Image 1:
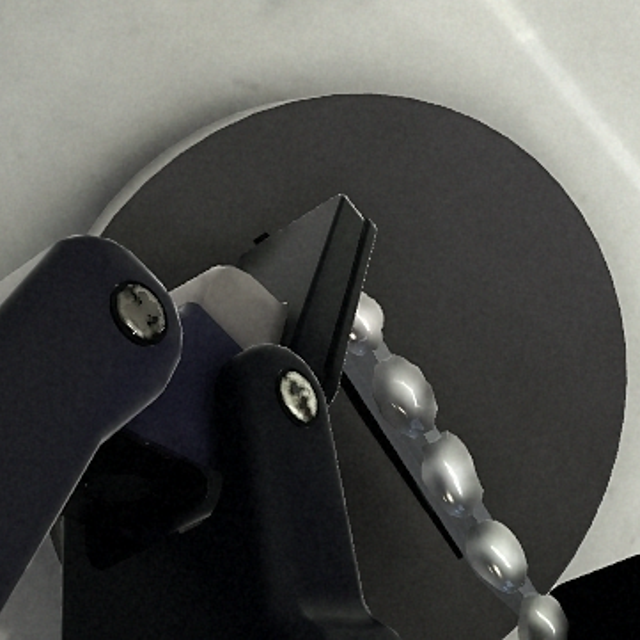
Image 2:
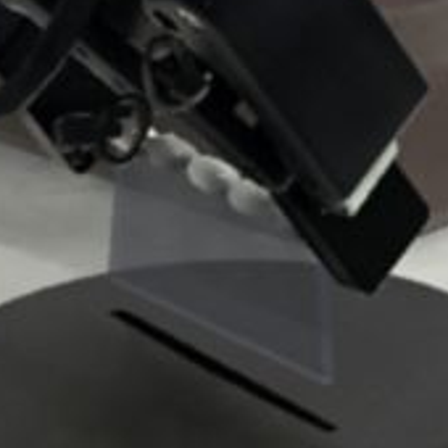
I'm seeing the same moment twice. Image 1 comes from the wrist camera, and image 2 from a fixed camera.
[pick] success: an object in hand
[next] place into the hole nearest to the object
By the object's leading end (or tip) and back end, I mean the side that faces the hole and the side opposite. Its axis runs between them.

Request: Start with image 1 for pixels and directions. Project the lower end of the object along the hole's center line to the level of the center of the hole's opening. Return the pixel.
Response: [364, 400]
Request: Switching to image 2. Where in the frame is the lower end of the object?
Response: [217, 330]
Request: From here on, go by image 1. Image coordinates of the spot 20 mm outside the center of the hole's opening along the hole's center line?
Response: [401, 437]
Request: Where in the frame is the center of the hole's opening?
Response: [364, 403]
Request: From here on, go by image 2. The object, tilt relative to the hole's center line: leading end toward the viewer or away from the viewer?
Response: Toward
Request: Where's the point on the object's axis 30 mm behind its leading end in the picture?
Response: [213, 183]
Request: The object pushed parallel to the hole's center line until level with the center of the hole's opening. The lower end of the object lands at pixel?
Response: [218, 368]
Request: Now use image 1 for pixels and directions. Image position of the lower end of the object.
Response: [378, 413]
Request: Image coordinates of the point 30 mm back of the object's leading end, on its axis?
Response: [445, 466]
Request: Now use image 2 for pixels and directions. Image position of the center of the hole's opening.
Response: [219, 369]
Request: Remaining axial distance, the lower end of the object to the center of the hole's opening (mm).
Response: 8 mm
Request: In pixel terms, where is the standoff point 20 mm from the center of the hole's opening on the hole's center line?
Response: [215, 273]
